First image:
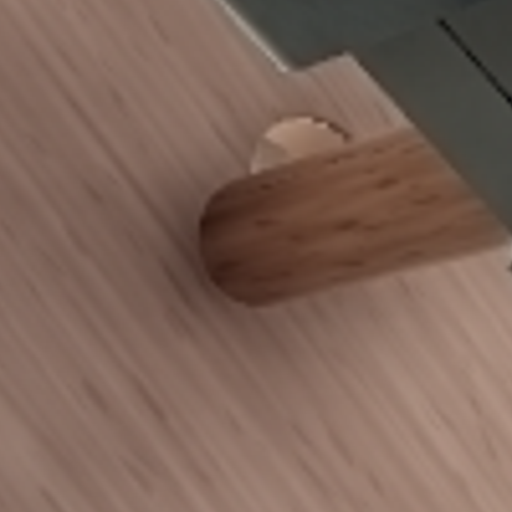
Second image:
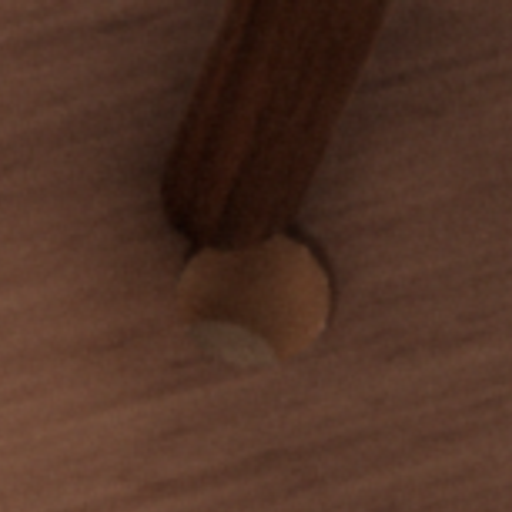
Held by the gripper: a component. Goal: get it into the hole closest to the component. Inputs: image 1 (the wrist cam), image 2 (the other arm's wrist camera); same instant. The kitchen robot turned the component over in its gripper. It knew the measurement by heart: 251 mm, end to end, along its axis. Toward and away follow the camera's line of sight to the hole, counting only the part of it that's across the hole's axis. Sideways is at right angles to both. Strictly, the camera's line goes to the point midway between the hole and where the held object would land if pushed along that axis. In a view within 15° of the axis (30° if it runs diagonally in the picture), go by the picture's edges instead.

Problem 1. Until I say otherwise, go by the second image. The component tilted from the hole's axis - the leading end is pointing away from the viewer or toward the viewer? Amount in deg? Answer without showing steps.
toward, 1°
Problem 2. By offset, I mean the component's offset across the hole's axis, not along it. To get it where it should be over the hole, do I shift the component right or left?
right
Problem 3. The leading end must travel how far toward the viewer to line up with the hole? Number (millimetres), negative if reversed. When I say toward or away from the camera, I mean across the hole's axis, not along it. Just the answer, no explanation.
7
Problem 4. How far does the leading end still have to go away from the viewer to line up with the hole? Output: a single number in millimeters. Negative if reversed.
-7
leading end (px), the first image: [253, 242]
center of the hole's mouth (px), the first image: [313, 184]
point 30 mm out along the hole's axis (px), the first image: [504, 125]
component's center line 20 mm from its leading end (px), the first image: [371, 209]
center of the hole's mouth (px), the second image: [257, 290]
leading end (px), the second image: [230, 192]
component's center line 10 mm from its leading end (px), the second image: [279, 71]
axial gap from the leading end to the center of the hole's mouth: 0 mm
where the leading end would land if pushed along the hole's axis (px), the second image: [228, 195]
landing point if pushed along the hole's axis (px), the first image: [251, 242]
